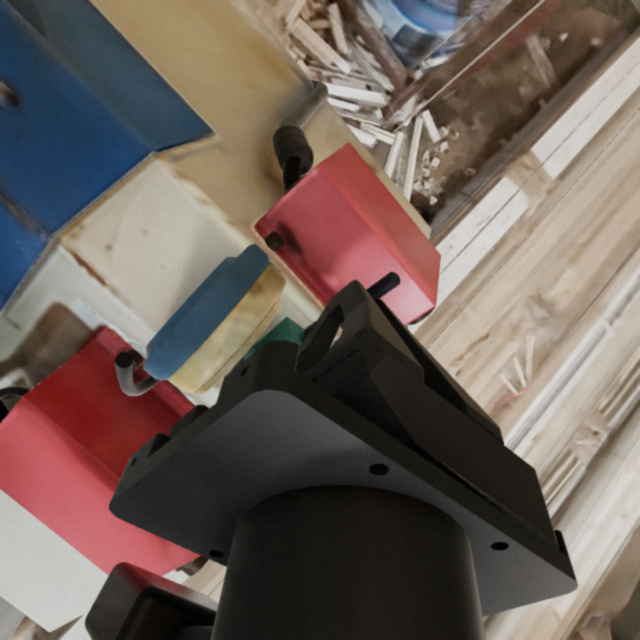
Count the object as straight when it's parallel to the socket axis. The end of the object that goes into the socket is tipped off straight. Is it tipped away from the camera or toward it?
away
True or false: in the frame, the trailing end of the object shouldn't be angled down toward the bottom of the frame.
True
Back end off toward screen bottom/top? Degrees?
Toward screen bottom, 4°
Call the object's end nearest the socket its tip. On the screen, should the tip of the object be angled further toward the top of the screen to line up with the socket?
No
